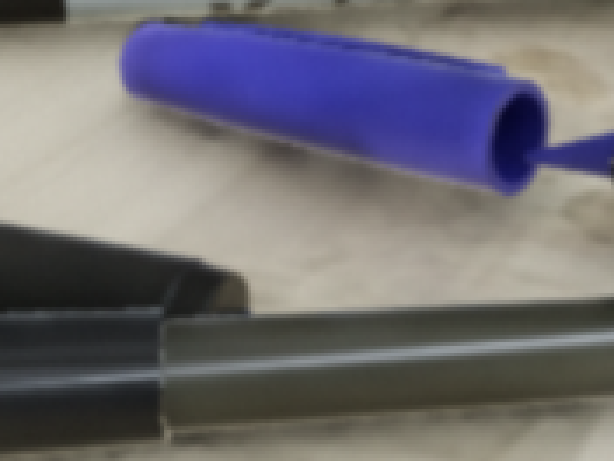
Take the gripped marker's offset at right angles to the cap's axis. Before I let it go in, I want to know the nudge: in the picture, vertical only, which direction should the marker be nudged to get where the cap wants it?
Up
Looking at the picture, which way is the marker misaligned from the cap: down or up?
Down
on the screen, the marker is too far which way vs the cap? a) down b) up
a
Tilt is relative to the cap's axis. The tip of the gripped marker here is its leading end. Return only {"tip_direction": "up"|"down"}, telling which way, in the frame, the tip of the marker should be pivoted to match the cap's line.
{"tip_direction": "up"}
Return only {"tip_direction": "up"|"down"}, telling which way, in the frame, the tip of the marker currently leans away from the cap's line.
{"tip_direction": "down"}
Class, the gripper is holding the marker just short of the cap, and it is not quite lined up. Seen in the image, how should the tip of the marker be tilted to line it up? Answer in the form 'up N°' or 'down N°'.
up 11.8°
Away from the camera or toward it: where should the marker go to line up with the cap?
Away from it
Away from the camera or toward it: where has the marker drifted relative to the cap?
Toward it
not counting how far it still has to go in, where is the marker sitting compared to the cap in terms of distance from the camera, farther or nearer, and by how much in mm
nearer, 1.6 mm
